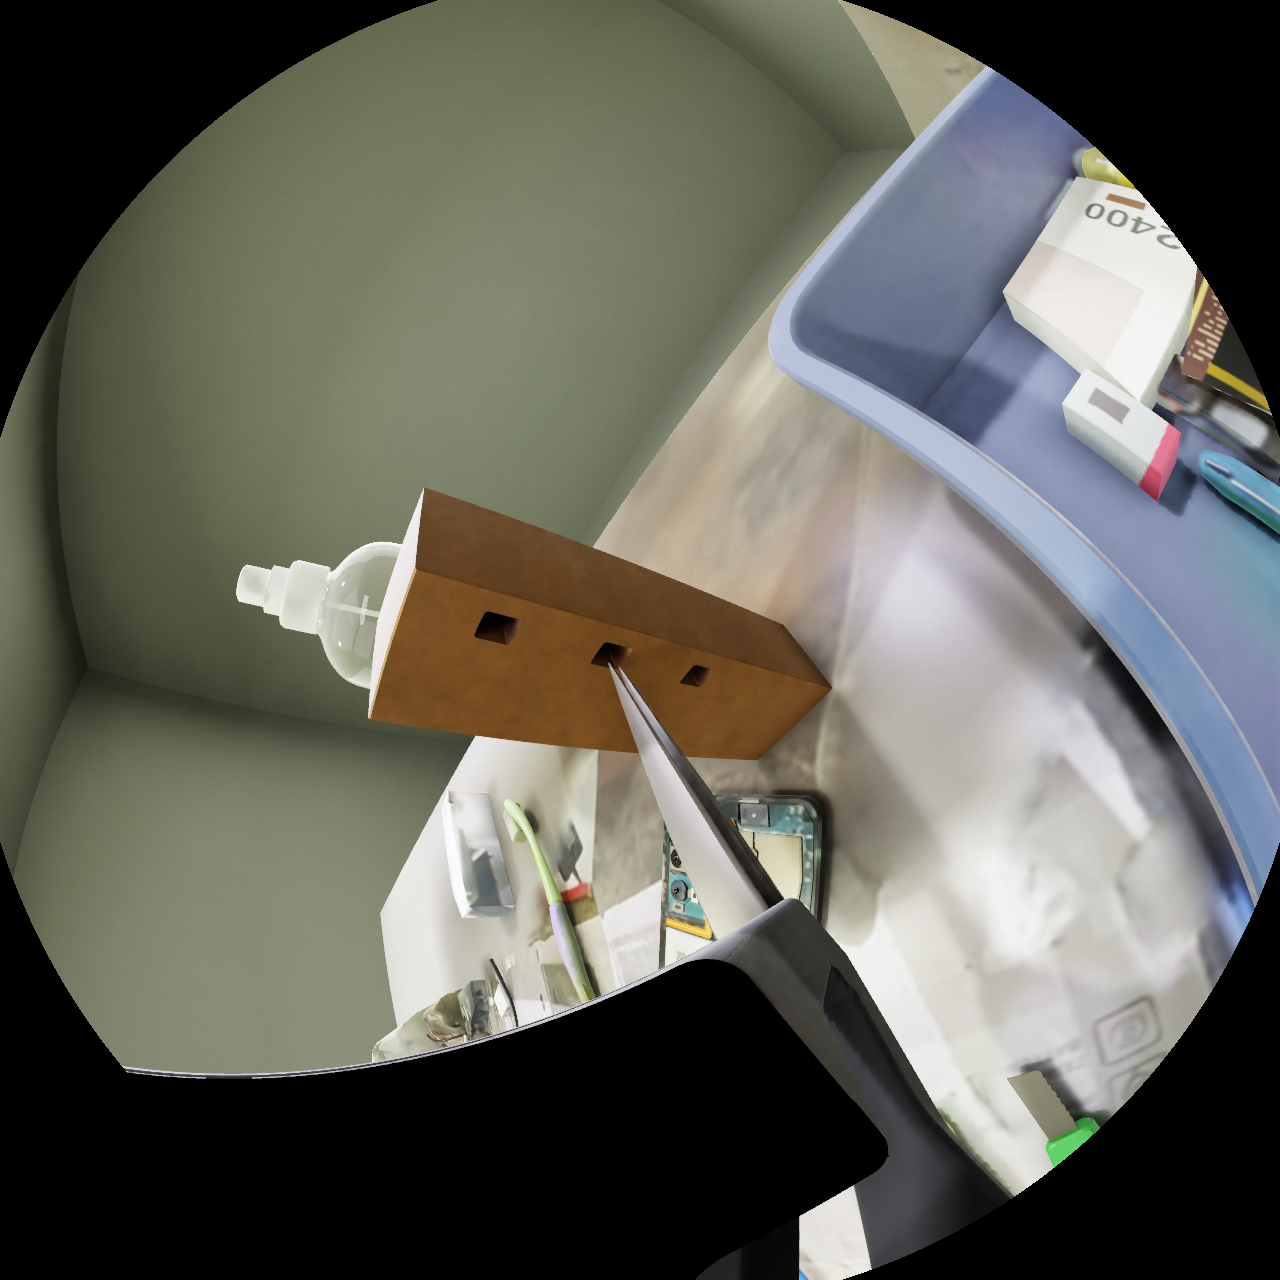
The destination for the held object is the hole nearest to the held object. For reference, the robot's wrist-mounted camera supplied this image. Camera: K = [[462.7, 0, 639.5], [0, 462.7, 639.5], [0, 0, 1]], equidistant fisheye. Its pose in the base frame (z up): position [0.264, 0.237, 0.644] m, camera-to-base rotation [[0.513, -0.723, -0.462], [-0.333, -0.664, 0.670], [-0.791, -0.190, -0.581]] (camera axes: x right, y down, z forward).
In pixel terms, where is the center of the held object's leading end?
[614, 665]
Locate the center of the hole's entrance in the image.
[611, 656]
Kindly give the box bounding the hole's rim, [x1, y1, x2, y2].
[589, 641, 633, 669]
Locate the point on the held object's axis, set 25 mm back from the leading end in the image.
[664, 761]
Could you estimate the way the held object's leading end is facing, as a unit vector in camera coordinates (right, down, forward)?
[-0.38, -0.63, 0.68]
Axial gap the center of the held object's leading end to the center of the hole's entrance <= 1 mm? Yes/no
Yes
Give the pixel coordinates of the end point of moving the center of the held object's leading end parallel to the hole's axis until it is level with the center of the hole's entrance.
[614, 664]
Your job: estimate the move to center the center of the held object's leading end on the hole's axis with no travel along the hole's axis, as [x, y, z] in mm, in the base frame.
[2.0, 0.0, 1.8]
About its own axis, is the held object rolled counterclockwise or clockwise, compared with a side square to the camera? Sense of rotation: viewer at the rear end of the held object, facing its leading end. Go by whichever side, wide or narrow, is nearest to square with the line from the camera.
Counterclockwise
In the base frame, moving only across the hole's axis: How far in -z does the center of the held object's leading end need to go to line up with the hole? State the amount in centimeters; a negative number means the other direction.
-0.18
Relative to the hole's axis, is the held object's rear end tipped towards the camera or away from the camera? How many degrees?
1° towards
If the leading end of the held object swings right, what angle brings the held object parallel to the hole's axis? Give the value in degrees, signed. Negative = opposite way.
3
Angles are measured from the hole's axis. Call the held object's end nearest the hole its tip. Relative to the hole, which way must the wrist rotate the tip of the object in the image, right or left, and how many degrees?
Right, 3 degrees
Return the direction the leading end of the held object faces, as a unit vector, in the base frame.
[-0.06, 1.00, 0.02]
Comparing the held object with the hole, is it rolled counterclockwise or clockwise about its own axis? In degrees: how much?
10° clockwise
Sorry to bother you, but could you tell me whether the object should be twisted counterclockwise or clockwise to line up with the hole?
Counterclockwise
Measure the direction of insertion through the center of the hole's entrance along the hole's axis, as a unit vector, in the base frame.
[0.00, 1.00, 0.00]
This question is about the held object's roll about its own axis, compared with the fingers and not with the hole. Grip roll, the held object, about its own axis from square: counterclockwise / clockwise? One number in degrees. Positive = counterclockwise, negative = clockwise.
7
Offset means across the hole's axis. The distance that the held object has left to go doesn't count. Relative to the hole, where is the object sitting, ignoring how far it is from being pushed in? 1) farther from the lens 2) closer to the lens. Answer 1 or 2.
1
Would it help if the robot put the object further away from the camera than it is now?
No
